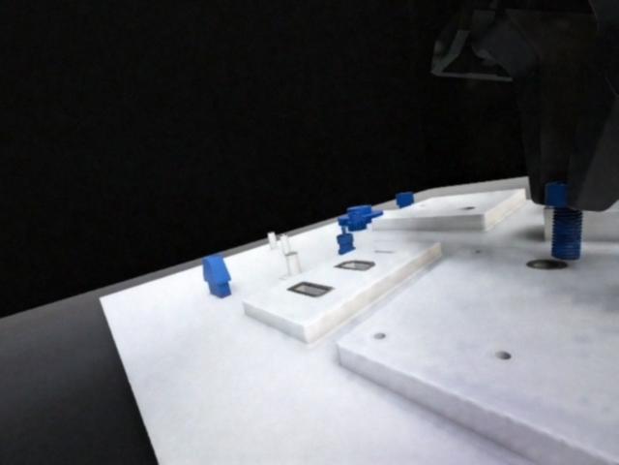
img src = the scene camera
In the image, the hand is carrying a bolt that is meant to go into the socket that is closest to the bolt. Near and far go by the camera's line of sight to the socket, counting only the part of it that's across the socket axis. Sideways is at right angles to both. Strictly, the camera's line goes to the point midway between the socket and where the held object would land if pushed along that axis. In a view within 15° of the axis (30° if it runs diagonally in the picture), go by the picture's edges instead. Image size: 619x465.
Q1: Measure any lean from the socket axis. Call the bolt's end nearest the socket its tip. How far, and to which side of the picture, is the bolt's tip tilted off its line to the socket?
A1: 3° to the left
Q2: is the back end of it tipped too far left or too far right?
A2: right
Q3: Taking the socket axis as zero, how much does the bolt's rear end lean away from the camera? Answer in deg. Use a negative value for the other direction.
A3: -1
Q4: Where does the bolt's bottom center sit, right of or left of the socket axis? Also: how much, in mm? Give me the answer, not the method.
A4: 5.5 mm right
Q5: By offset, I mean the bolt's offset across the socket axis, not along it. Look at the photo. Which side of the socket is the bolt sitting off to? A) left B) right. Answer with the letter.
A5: B
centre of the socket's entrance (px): [546, 264]
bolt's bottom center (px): [565, 256]
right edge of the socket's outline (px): [561, 264]
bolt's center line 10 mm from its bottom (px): [566, 231]
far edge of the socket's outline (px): [546, 260]
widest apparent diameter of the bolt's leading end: 30 px
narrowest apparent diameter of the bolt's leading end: 7 px
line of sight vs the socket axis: 71°
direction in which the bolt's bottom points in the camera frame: [0.15, 0.97, 0.20]
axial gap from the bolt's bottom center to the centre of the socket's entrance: 3.9 mm
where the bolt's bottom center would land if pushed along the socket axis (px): [565, 266]
